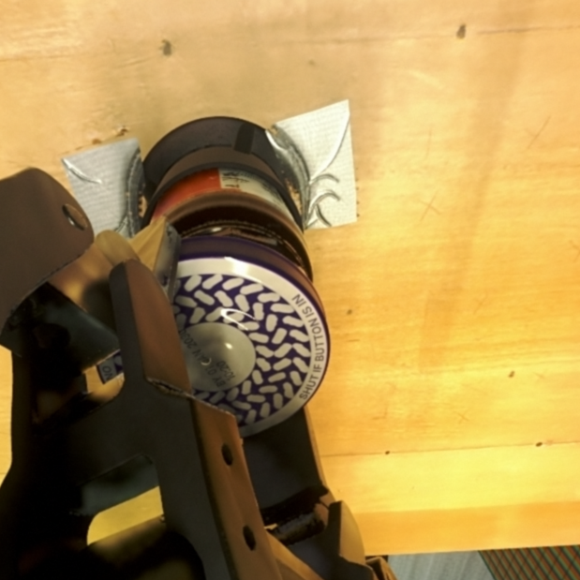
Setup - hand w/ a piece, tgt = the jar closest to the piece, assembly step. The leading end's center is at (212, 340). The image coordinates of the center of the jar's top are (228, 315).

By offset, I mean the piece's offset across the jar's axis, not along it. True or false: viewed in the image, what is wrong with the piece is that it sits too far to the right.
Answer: False

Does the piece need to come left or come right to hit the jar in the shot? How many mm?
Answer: Right, 5.8 mm

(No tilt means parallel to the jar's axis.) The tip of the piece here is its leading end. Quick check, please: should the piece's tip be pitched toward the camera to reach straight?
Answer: No

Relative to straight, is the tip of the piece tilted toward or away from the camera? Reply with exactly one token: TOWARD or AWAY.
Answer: TOWARD

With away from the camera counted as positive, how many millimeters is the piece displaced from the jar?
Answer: -6.6 mm

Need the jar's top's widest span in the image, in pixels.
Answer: 170 px

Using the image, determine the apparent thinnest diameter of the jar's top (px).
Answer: 147 px

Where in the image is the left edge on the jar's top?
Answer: (143, 321)

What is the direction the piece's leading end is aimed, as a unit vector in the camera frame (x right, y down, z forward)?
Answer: [0.00, -0.53, 0.85]

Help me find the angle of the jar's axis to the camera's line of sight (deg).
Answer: 29.3°

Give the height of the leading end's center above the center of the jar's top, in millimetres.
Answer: 26.1 mm

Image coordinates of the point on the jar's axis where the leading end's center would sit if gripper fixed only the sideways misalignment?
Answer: (232, 358)

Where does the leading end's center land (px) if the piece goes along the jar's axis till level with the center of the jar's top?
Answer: (210, 299)

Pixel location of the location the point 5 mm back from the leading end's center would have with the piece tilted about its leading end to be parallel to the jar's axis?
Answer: (212, 350)

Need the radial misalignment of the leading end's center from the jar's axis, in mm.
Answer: 8.8 mm
